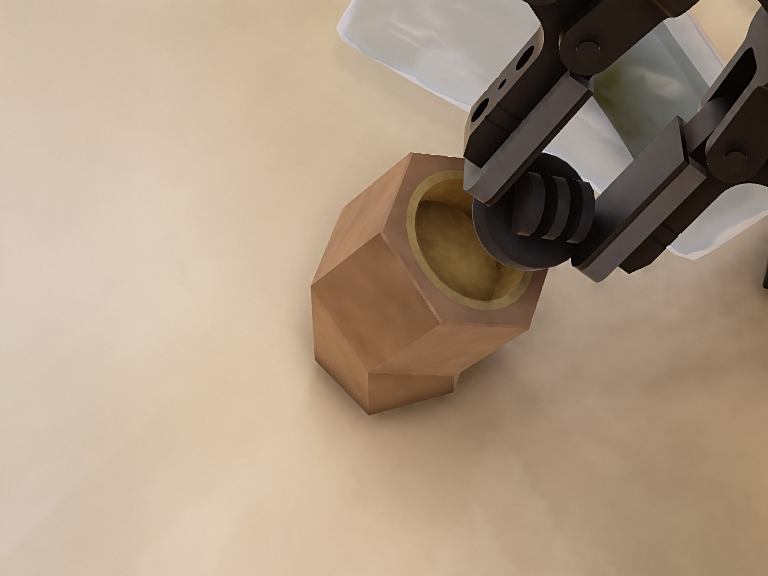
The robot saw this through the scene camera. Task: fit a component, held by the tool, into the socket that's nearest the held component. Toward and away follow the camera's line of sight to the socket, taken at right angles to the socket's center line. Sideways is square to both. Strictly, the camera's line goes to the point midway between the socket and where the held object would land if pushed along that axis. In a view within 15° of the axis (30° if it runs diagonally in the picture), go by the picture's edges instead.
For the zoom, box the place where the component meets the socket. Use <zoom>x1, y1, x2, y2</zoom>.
<zoom>340, 130, 640, 430</zoom>
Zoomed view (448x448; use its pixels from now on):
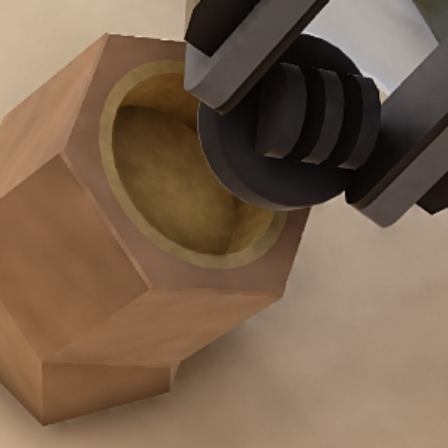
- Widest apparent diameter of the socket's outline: 197 px
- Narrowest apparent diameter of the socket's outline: 146 px
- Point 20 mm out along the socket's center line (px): (268, 111)
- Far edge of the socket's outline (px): (255, 121)
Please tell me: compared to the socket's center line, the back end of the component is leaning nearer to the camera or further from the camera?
Nearer
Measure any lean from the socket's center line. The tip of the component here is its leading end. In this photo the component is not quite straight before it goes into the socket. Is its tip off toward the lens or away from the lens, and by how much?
Away from the lens, 19°
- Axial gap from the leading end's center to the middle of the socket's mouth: 9 mm
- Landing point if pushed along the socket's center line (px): (242, 147)
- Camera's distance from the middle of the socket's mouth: 44.6 cm
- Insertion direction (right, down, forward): [-0.51, 0.37, 0.78]
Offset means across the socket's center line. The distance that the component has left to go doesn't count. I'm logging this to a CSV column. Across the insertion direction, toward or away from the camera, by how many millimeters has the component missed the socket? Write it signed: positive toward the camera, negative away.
-10
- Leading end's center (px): (274, 124)
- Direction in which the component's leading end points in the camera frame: [-0.36, 0.07, 0.93]
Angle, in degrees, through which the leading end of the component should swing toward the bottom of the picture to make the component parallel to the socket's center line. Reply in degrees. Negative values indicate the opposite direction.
9
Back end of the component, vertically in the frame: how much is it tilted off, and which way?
9°, down
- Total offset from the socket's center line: 10 mm
